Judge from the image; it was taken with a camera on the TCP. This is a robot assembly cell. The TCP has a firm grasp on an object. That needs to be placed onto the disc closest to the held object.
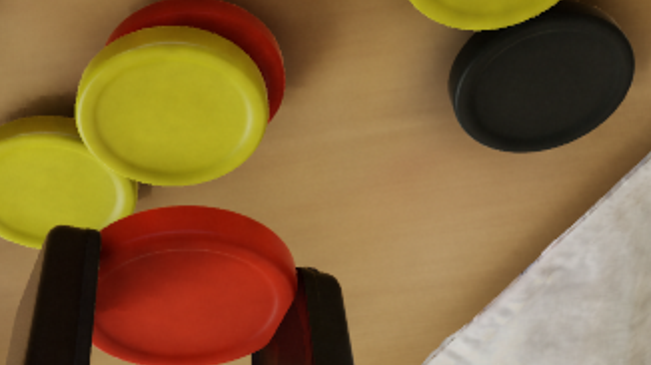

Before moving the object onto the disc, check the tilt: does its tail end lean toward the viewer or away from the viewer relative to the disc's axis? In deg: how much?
away, 1 degree
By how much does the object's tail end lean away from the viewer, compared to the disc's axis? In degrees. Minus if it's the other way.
1
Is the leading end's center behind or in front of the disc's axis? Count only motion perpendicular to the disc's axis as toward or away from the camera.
behind
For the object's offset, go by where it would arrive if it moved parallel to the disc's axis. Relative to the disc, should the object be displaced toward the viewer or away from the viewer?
Toward the viewer
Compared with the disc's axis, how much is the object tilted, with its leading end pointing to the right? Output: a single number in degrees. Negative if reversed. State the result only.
0
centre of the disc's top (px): (172, 121)
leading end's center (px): (184, 275)
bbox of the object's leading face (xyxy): [71, 201, 295, 337]
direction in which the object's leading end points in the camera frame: [-0.07, -0.63, 0.77]
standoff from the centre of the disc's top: 26.7 mm
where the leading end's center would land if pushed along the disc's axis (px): (184, 145)
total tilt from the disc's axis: 1 degree
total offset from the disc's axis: 5.8 mm
